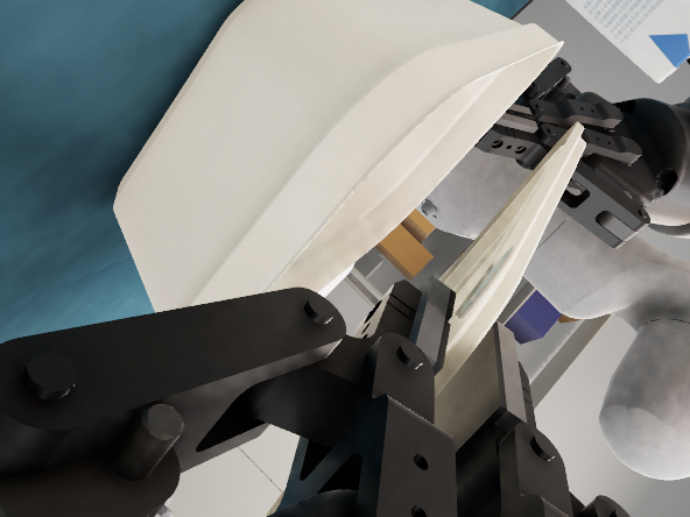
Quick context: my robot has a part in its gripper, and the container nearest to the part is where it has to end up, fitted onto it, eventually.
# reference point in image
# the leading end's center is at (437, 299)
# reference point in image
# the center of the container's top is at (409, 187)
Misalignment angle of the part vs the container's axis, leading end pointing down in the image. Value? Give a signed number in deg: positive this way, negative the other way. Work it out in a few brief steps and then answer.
Leading end at (437, 299)
10 mm back along its center line: (459, 317)
If it were straight, that would be at (458, 319)
The difference has a component of 2.6 px up in the image
At about 2.87 px/mm, that's 2.6 / 2.87 = 0.9 mm
Its back end leans asin(0.9 / 10) = 5° that way, so its leading end points down in the image
So: +5

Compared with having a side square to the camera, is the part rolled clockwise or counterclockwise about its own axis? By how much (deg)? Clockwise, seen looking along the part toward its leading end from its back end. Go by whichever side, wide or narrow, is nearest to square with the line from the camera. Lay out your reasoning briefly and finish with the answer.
Across its leading end, its midline runs from (339, 414) to (560, 155)
Square to the camera, that would run from (309, 458) to (557, 151)
So it's rolled about 32° counterclockwise
So: counterclockwise, 32°

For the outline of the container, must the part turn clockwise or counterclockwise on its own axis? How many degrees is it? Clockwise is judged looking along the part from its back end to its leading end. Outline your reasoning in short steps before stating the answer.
Across its leading end, its midline runs from (339, 414) to (560, 155)
Matched to the container, that would run from (339, 413) to (560, 155)
So it's rolled about 0°
So: 0°

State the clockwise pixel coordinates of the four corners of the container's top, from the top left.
(433, 95), (575, 34), (400, 223), (149, 428)

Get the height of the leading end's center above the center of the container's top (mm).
35.6 mm

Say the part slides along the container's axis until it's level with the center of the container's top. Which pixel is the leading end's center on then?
(366, 228)
